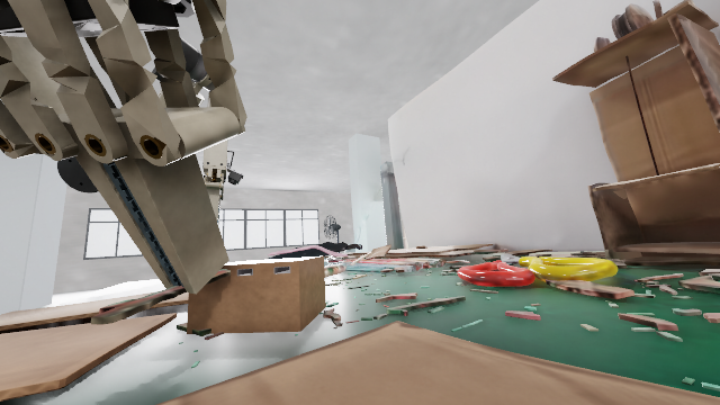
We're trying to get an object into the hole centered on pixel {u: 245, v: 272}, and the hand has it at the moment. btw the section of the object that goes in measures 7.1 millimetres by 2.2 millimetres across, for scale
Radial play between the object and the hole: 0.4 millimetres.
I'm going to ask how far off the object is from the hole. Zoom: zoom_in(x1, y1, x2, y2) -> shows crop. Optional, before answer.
zoom_in(170, 220, 290, 340)
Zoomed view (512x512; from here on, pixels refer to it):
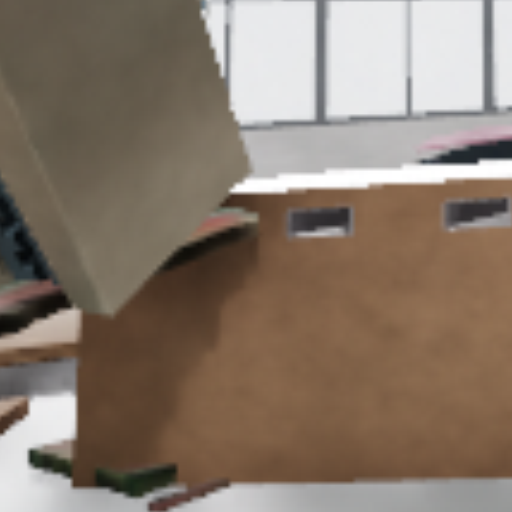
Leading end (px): (247, 217)
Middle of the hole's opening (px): (319, 222)
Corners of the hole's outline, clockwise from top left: (289, 211), (350, 207), (350, 233), (289, 236)
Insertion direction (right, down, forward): [0.13, 0.16, 0.98]
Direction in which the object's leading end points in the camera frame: [0.16, 0.02, 0.99]
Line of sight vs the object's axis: 39°
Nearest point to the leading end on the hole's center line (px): (313, 223)
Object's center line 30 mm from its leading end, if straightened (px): (43, 253)
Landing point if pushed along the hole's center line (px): (254, 216)
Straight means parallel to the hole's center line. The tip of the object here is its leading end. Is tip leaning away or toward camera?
toward
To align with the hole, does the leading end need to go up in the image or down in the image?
Down
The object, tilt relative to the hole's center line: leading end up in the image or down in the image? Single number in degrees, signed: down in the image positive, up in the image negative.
-7
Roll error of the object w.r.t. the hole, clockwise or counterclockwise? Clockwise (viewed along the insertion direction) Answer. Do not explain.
Clockwise
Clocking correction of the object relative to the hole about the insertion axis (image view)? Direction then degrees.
CCW 10 deg
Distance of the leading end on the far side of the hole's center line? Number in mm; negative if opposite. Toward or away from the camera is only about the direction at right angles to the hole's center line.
+8.5
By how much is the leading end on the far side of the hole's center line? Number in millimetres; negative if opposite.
+8.5
